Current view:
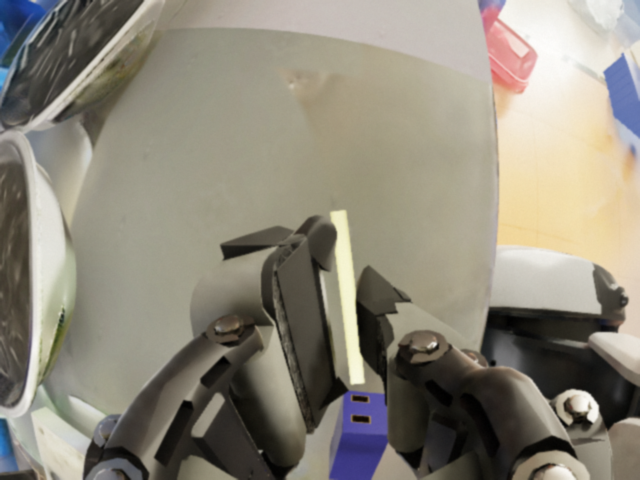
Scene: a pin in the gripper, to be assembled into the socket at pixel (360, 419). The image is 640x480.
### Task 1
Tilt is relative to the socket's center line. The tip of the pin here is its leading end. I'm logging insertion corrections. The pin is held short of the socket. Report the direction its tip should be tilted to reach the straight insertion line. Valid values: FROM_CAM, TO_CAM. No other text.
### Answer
FROM_CAM

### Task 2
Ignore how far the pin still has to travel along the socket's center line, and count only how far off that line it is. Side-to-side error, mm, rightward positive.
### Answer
-5 mm

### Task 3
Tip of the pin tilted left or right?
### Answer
Right

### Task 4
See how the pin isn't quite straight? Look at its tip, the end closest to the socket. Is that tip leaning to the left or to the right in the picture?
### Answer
Right

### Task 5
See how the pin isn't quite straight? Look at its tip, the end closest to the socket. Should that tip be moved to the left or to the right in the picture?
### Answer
Left
